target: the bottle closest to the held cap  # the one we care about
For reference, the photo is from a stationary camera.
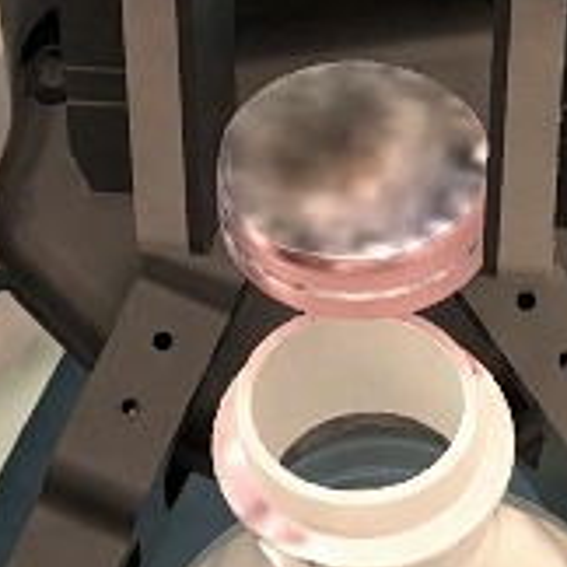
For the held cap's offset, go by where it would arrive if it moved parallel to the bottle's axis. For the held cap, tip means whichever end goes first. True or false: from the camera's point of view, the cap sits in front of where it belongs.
False
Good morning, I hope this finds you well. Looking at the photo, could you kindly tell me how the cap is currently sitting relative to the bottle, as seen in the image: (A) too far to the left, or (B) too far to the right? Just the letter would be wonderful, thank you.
B
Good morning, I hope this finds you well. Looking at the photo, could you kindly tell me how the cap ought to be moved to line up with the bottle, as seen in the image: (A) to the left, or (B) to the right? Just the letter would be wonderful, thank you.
A
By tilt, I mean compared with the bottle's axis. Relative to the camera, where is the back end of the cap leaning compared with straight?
Away from the camera
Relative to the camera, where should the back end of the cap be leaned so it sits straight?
Toward the camera
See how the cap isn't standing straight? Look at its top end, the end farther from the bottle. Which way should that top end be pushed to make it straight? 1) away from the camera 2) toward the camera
2
